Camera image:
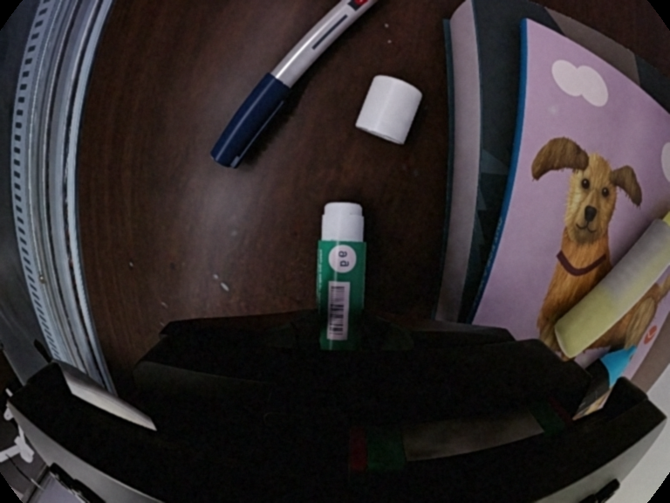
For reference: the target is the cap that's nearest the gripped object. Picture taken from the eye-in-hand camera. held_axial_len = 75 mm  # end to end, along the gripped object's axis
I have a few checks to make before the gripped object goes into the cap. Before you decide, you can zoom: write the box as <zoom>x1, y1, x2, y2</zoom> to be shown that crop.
<zoom>170, 110, 480, 420</zoom>
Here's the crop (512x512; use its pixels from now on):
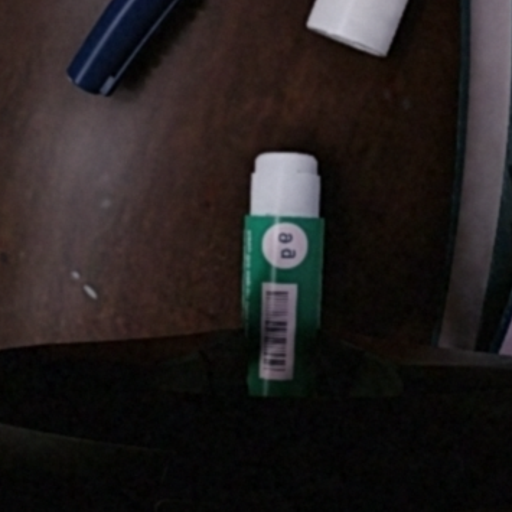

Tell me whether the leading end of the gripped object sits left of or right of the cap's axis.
left

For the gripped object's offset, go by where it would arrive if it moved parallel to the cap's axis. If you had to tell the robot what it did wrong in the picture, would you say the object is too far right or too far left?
I'd say it's too far left.

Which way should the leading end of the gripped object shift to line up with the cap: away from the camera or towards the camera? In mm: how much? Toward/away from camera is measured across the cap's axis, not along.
Can't tell exactly from this view: probably between 21.0 mm towards and 4.0 mm away. A closer look or another angle would help.

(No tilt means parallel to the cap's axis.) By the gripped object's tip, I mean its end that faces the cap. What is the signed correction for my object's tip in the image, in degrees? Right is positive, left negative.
19°

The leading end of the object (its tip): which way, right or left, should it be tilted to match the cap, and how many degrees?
Right, 19°

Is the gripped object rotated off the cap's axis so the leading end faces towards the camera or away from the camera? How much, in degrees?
21 deg away

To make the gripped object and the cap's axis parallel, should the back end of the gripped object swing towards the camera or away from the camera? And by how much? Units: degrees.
21 deg away

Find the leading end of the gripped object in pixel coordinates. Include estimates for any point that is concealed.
(286, 157)

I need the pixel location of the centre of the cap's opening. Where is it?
(345, 41)

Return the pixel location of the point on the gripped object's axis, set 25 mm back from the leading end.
(283, 260)

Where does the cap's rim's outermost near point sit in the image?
(347, 39)

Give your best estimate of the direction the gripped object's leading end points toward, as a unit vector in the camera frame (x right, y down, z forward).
[0.04, -1.00, -0.03]

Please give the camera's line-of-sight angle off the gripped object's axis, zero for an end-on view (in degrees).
82

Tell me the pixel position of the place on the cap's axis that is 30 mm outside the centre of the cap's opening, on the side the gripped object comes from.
(300, 158)

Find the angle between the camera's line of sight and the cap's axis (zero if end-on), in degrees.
87

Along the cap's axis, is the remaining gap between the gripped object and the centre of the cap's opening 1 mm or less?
no

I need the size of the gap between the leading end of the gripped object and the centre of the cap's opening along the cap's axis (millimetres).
31.0

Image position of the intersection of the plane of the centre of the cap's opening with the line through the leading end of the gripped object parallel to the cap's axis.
(332, 36)
